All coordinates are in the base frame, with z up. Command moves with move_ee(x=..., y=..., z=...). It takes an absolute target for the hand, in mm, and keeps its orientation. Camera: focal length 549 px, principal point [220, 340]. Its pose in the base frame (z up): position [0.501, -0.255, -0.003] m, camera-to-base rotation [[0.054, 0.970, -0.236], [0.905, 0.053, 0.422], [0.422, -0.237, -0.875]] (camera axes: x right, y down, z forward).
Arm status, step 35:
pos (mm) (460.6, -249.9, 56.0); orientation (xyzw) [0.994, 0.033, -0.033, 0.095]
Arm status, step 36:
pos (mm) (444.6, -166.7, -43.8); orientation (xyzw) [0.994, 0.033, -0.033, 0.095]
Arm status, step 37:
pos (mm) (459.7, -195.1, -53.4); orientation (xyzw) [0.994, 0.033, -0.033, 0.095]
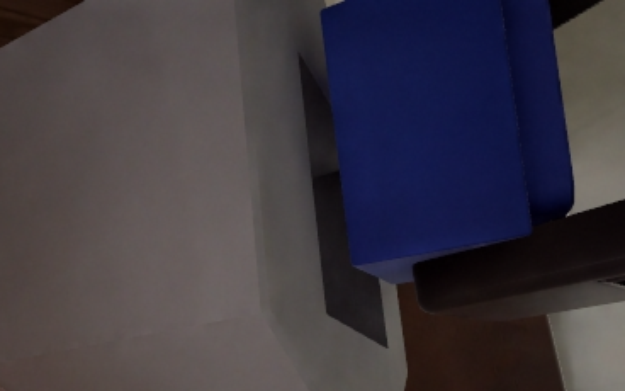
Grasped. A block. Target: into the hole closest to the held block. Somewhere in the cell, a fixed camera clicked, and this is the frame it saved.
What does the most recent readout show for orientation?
[0.994, 0.033, -0.033, 0.095]
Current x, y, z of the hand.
(459.7, -195.1, -53.4)
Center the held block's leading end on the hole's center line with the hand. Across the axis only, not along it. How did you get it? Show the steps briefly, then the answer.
Now at (459.7, -195.1, -53.4)
Move by (6.7, 1.1, -0.9)
x: 459.7 + 6.7 = 466.4
y: -195.1 + 1.1 = -194.0
z: -53.4 - 0.9 = -54.3
Answer: move_ee(x=466.4, y=-194.0, z=-54.3)
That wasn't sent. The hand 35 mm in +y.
move_ee(x=459.7, y=-160.1, z=-53.4)
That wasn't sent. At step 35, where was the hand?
(460.6, -249.9, 56.0)
